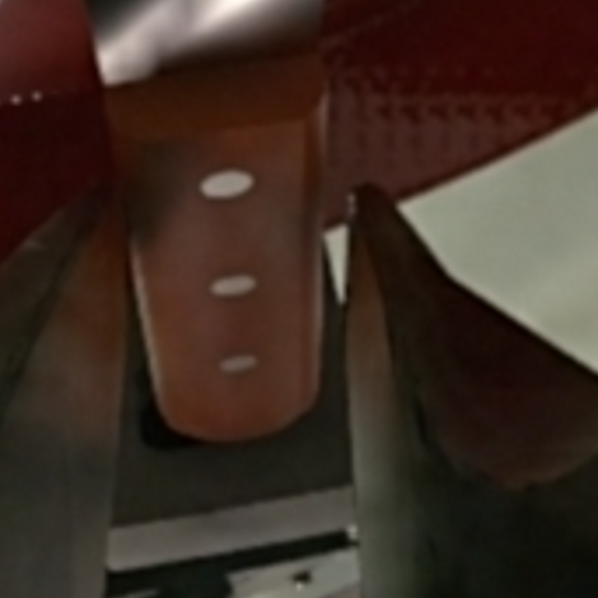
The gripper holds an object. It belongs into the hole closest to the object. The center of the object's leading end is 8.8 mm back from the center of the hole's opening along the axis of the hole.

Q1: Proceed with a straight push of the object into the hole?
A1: No. Shift the object 4.7 mm left and 3.4 mm away from the camera. Then guide it straight in.

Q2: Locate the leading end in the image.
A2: (237, 398)

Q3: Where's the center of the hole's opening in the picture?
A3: (210, 396)

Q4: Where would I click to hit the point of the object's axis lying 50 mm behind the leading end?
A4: (229, 297)

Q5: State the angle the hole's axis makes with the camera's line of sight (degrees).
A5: 17°

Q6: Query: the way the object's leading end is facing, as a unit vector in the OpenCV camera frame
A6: [0.00, 0.49, 0.87]

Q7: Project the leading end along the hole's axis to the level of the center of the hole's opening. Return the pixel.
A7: (238, 412)

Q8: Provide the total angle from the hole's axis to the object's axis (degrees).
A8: 1°
